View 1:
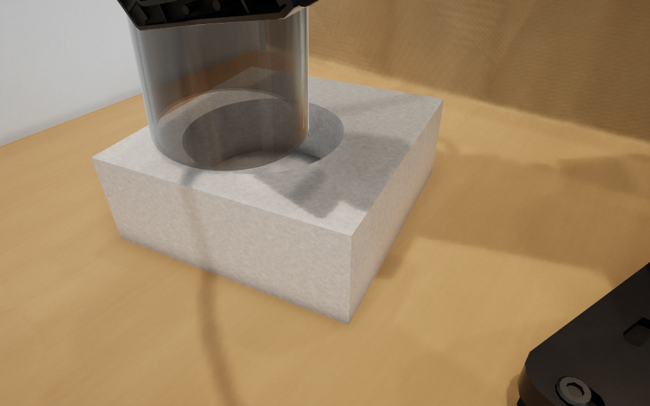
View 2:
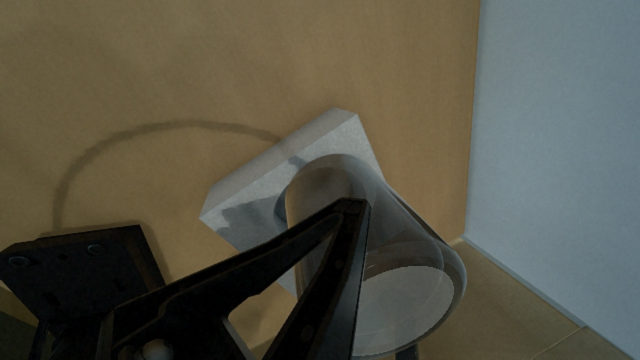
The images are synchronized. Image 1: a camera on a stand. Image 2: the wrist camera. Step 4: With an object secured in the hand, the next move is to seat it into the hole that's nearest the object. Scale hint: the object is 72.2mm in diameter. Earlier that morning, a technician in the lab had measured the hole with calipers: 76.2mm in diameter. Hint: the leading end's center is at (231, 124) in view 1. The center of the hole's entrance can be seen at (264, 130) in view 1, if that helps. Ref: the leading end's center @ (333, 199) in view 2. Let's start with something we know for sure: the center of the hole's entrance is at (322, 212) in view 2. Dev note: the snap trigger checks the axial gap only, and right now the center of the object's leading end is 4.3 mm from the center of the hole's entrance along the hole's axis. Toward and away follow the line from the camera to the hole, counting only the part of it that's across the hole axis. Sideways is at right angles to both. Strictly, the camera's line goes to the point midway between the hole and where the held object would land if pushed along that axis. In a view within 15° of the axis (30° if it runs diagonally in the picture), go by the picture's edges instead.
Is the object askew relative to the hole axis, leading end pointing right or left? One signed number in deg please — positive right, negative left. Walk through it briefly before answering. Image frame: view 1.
Leading end at (231, 124)
30 mm back along its center line: (225, 63)
If it were straight, that would be at (222, 61)
The difference has a component of 3.2 px right
At about 2.38 px/mm, that's 3.2 / 2.38 = 1.3 mm
Its back end leans asin(1.3 / 30) = 2° that way, so its leading end points left
Answer: -2

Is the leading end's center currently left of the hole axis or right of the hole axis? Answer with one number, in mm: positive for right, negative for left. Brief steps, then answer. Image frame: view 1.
Leading end at (231, 124), hole at (264, 130)
Gap along the axis ≈ 4.3 mm
Pushed straight in, it lands at (233, 132)
Its miss has a component of 31.3 px left
Scale that way ≈ 2.13 px/mm
Offset = 31.3 / 2.13 = 14.7 mm
Answer: -14.7

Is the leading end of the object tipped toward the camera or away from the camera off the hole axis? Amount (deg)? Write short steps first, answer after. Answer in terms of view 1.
If it were straight, the object would be seen about 64° from end-on
It's seen about 59° from end-on
Its back end leans 64 - 59 = 5° toward the camera, so its leading end points away from the camera
Answer: away, 5°
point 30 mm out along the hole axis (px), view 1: (257, 69)
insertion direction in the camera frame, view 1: [0.01, 0.81, 0.59]
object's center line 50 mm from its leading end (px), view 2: (357, 248)
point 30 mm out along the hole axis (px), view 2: (336, 237)
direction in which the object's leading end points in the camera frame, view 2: [-0.19, -0.43, 0.88]
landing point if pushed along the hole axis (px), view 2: (331, 197)

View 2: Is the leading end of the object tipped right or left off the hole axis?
right

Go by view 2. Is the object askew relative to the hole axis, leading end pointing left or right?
right
